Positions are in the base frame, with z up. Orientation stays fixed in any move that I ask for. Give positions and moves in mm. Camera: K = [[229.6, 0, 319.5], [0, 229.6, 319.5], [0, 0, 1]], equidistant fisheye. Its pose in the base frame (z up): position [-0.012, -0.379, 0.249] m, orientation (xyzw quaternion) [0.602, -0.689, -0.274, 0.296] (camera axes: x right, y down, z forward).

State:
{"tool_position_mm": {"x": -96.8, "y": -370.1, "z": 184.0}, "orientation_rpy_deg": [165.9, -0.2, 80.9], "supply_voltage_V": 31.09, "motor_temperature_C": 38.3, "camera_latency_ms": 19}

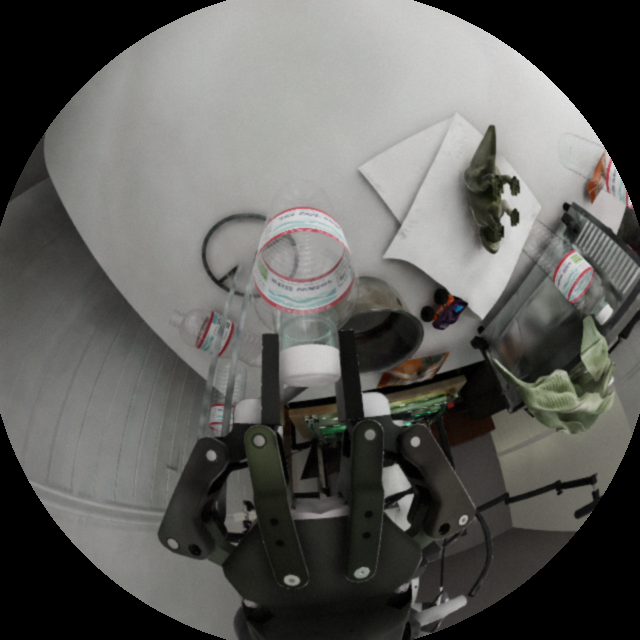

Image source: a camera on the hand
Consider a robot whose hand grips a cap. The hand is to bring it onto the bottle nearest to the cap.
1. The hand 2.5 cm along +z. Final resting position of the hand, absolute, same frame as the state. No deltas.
{"x": -96.8, "y": -370.1, "z": 209.0}
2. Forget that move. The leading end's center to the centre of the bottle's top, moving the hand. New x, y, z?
{"x": -96.7, "y": -369.9, "z": 173.4}
